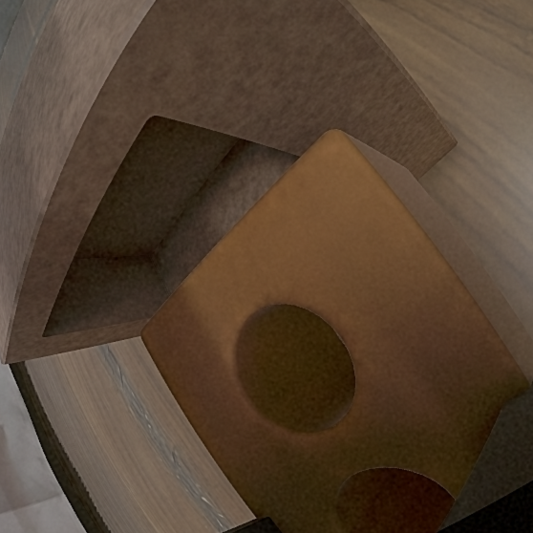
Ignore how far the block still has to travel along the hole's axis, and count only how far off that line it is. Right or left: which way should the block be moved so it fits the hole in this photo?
left

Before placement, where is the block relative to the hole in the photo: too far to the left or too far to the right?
It's too far to the right.

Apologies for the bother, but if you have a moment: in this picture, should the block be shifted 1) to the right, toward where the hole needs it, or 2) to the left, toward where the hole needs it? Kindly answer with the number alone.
2

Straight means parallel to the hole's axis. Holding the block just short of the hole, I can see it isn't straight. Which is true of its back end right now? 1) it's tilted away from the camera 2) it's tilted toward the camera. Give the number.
1

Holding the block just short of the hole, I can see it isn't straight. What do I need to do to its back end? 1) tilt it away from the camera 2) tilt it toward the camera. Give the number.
2

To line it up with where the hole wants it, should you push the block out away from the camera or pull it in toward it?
Pull in

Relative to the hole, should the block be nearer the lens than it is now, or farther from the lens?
Nearer
